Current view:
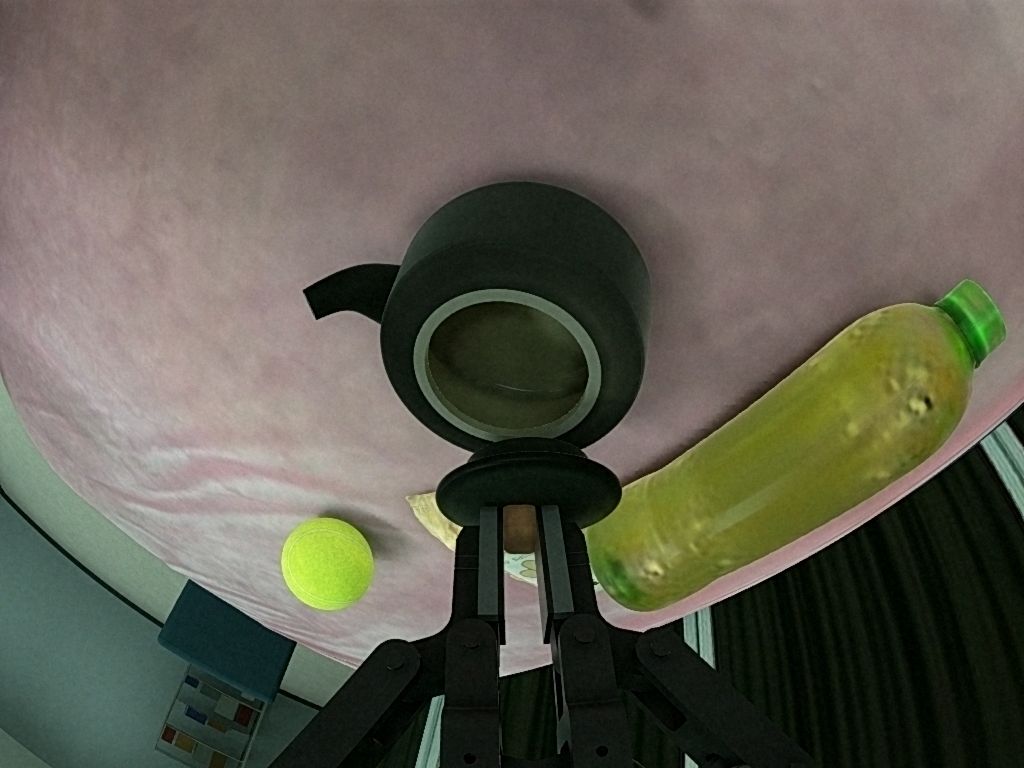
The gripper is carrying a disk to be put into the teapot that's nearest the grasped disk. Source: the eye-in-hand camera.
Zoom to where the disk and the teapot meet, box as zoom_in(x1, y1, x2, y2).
zoom_in(320, 290, 700, 670)
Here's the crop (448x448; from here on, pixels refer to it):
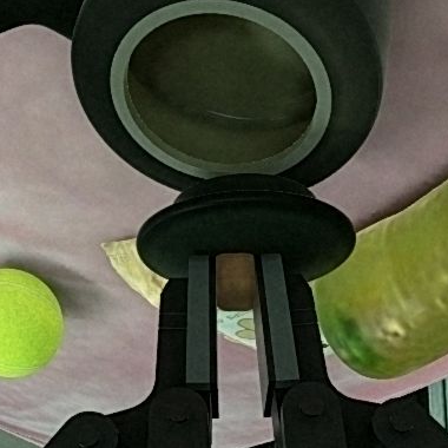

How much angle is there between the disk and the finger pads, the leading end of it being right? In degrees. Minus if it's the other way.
1

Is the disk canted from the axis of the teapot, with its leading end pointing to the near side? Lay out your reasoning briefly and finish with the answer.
If it were straight, the disk would be seen about 49° from end-on
It's seen about 61° from end-on
Its rear end leans 61 - 49 = 12° to the far side, so its leading end points to the near side
Final answer: yes

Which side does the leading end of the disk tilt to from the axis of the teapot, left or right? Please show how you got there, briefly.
Leading end at (245, 212)
20 mm back along its center line: (247, 277)
If it were straight, that would be at (235, 268)
The difference has a component of 13.8 px right
At about 3.79 px/mm, that's 13.8 / 3.79 = 3.6 mm
Its rear end leans asin(3.6 / 20) = 10° that way, so its leading end points left
Final answer: left

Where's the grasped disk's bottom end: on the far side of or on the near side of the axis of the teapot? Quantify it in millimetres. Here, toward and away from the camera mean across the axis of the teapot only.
far side, 31.5 mm

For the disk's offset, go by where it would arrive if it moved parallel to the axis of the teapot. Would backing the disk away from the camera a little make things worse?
Yes
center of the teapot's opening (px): (218, 101)
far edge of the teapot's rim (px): (206, 170)
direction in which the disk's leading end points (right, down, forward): [-0.01, -0.77, 0.64]
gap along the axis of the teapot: 7.4 mm
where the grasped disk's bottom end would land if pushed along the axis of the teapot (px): (248, 194)
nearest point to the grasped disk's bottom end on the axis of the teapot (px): (213, 119)
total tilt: 16°
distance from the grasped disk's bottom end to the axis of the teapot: 34.1 mm
